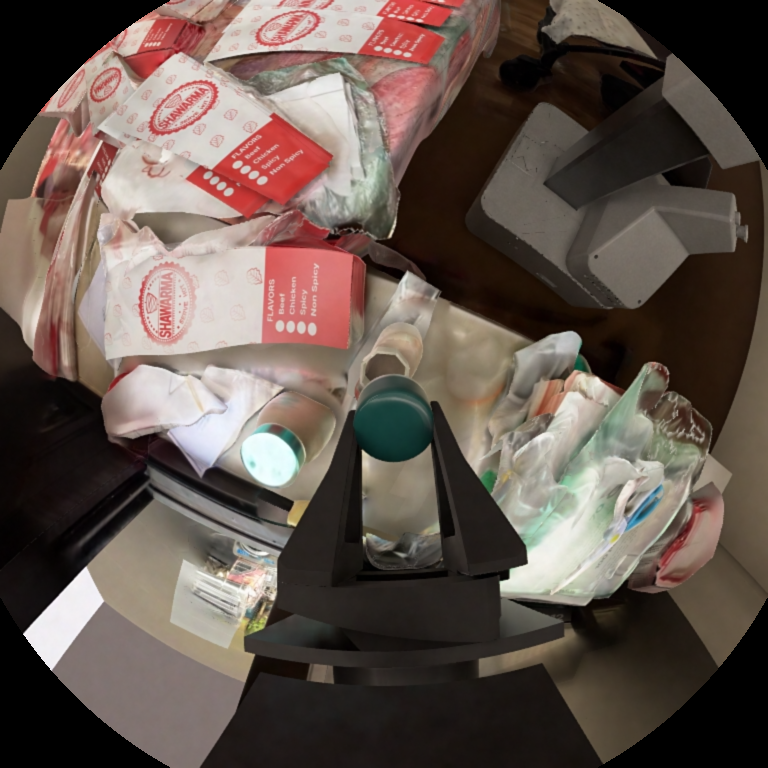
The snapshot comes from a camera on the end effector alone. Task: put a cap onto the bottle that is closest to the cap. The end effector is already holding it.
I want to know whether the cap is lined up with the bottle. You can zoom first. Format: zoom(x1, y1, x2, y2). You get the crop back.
zoom(330, 310, 490, 470)
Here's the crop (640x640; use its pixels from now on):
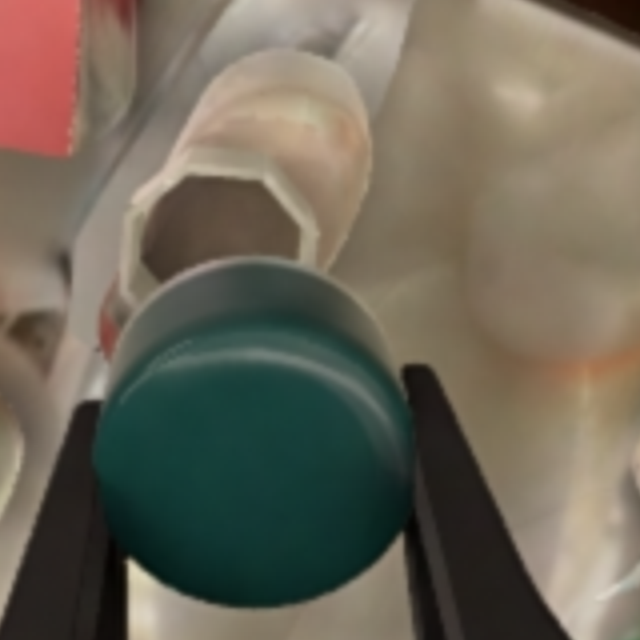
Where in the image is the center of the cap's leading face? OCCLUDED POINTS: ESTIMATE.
[252, 393]
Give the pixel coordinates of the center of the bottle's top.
[217, 262]
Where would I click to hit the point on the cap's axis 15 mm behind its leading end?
[255, 450]
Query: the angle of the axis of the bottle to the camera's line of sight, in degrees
14
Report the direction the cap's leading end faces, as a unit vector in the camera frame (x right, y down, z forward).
[0.00, -0.35, 0.94]
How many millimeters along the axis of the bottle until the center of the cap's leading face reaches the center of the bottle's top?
Hard to tell when looking along the axis: about 19 to 38 mm. A look from the side would help.
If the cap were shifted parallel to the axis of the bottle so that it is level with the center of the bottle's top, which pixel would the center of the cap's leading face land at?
[254, 325]
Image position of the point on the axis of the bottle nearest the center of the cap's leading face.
[208, 319]
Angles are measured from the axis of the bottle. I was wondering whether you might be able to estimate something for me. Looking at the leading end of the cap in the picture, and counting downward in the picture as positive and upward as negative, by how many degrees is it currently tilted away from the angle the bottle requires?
-5°
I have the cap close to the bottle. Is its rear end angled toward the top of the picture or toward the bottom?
Bottom
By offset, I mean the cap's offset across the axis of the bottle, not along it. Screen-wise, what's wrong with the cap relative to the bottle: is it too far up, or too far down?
It's too far down on the screen.
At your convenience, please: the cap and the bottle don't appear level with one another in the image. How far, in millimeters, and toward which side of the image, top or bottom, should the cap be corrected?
Toward the top, 9.4 mm
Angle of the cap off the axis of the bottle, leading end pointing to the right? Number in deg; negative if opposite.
-2
